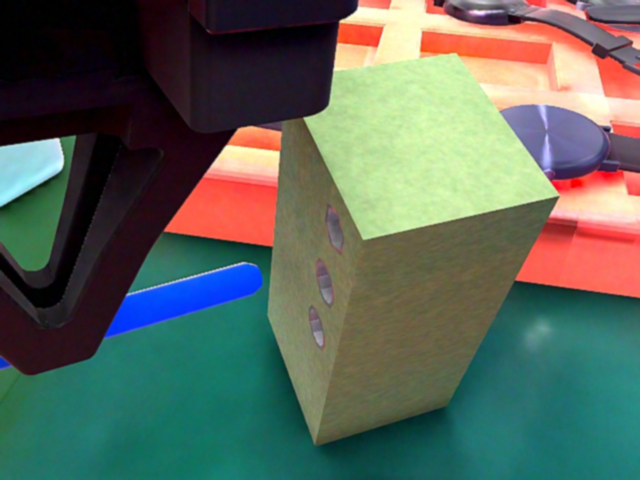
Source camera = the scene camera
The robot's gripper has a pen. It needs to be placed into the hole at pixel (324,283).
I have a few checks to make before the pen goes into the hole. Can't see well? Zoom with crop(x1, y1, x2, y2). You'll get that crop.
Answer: crop(120, 120, 390, 390)
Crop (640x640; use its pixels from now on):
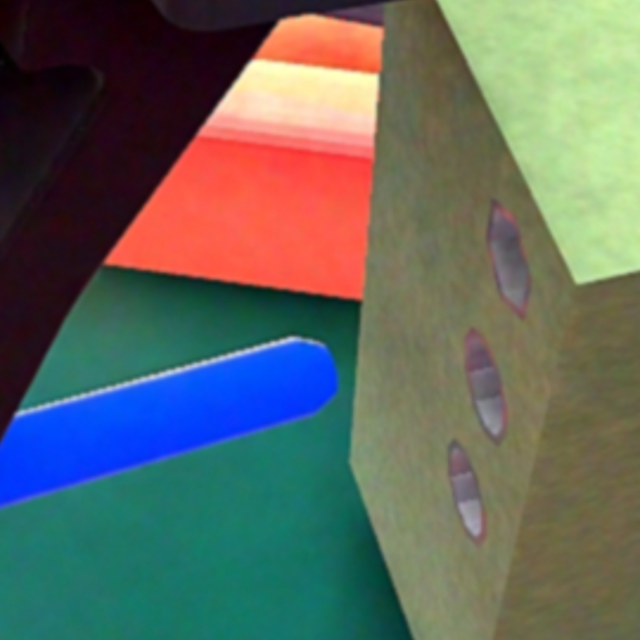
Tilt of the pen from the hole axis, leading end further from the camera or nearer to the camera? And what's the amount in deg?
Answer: Further, 8 degrees
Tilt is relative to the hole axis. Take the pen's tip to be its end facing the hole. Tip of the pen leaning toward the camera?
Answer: No
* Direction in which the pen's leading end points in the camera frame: [0.87, -0.24, 0.42]
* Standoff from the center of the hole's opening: 13 mm
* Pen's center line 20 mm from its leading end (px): [132, 424]
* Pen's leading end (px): [326, 369]
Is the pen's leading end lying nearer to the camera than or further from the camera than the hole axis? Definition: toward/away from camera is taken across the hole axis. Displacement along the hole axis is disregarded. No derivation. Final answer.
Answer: Further
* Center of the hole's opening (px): [485, 386]
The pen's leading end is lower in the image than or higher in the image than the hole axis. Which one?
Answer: Higher
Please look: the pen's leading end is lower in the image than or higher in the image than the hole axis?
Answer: Higher
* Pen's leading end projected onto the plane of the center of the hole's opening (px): [445, 341]
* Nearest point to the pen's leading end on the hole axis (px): [358, 417]
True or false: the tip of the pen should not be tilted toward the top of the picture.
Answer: True
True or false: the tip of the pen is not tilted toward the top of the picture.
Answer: False
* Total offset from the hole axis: 11 mm
